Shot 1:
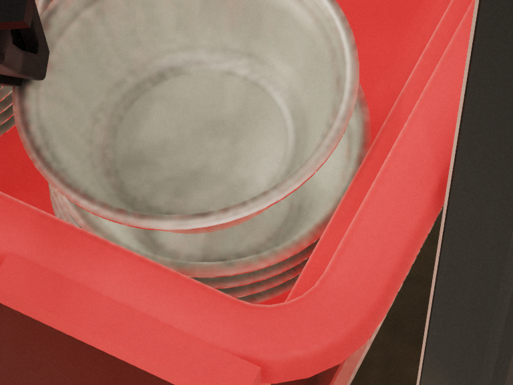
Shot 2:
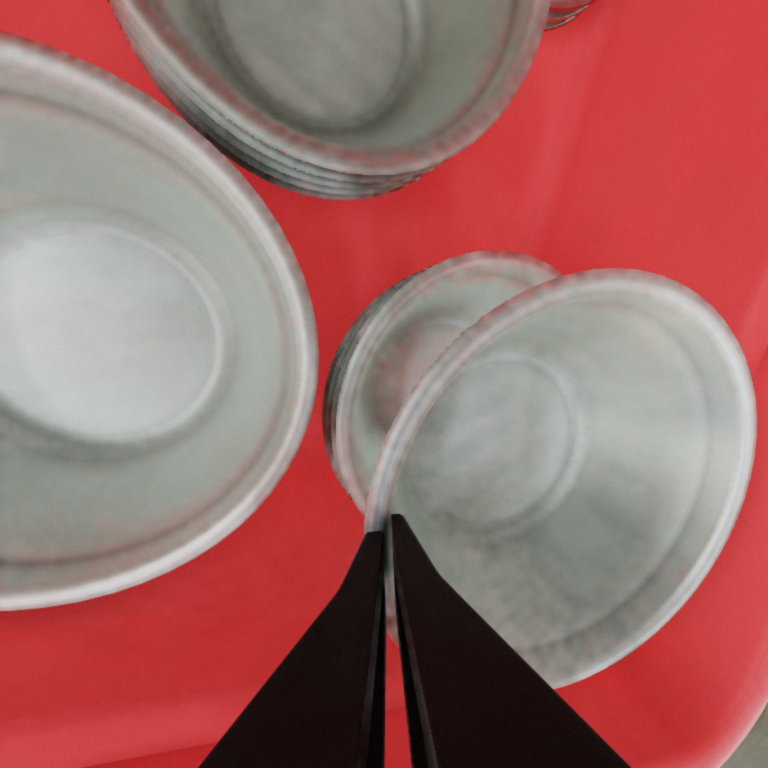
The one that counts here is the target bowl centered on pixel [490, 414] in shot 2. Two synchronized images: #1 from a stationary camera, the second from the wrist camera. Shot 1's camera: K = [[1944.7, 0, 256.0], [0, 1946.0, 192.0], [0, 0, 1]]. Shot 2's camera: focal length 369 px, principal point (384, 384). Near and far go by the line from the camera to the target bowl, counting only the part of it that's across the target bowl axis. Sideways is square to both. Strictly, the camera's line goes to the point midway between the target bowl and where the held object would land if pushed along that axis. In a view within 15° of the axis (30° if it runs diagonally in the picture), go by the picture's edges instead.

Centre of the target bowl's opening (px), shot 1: (208, 128)
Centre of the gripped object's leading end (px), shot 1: (199, 144)
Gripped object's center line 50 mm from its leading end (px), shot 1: (185, 82)
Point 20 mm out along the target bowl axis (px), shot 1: (206, 105)
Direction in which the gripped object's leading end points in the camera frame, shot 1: [0.09, 0.51, 0.86]
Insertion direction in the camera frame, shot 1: [0.01, 0.48, 0.87]
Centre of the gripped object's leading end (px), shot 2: (495, 444)
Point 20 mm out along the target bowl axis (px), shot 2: (519, 429)
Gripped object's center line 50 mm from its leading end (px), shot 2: (576, 499)
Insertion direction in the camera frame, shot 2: [-0.35, -0.22, 0.91]
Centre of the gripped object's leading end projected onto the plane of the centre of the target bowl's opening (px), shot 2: (487, 439)
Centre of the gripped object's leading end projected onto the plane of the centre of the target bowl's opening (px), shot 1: (200, 151)
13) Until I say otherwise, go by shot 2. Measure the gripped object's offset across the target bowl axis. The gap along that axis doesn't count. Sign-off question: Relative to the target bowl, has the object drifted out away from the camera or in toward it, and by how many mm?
Out away from the camera, 5.5 mm
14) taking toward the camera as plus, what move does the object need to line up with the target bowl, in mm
+5.5 mm
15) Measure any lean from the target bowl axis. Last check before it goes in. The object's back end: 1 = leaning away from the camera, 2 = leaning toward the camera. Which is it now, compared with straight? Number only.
2
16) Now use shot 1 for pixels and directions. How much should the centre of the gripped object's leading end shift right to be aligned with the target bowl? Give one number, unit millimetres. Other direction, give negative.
4.2
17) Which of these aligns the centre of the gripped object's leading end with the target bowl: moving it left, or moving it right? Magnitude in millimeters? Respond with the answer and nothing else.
Right, 4.2 mm
